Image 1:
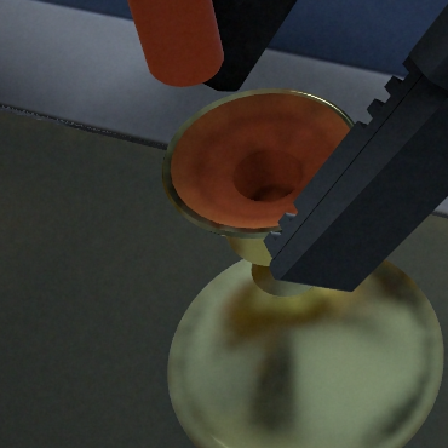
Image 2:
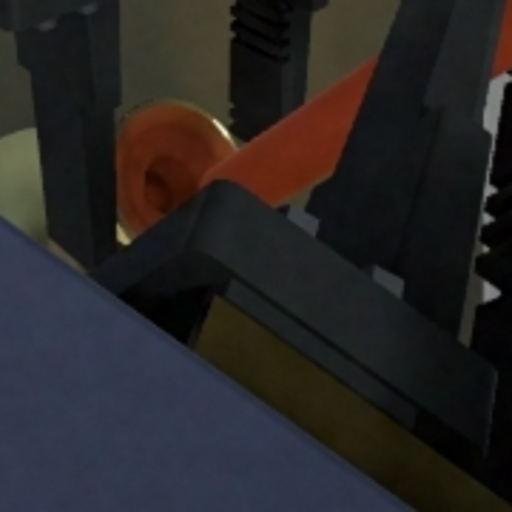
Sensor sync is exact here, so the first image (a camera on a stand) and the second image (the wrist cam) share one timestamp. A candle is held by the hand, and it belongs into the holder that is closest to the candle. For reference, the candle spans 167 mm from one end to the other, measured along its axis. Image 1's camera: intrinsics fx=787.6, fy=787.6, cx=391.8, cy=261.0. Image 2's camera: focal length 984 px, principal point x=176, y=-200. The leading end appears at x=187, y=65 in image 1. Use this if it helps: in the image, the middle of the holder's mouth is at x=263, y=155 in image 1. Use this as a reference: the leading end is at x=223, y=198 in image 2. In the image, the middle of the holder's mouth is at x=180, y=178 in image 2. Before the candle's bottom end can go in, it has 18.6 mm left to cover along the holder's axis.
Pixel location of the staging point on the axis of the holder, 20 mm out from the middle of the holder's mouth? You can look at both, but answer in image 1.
x=243, y=63
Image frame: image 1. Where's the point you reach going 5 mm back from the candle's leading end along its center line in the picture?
x=180, y=38
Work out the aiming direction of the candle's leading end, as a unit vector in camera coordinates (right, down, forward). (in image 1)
[0.02, 0.63, 0.78]
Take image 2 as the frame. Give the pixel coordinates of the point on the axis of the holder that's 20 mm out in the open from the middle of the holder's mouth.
x=227, y=148
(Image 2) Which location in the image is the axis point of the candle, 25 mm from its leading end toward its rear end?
x=288, y=157
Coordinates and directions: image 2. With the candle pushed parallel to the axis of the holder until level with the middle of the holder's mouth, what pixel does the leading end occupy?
x=178, y=223
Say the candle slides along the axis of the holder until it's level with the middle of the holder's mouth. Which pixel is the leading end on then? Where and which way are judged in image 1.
x=212, y=150
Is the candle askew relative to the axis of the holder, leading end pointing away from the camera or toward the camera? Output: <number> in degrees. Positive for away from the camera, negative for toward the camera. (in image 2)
2
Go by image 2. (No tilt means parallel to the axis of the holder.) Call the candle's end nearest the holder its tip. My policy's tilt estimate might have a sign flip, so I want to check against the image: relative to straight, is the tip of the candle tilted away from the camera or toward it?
The tip is tilted away from the camera.
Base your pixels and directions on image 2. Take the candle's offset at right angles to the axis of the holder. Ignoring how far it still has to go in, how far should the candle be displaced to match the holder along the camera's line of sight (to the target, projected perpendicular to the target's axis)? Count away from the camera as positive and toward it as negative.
+5.4 mm
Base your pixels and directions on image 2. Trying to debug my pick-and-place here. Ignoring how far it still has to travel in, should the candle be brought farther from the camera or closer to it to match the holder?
Farther
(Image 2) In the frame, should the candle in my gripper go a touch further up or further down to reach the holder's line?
up
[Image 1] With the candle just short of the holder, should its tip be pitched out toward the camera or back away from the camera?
Back away from the camera
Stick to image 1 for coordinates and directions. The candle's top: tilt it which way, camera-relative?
Toward the camera.
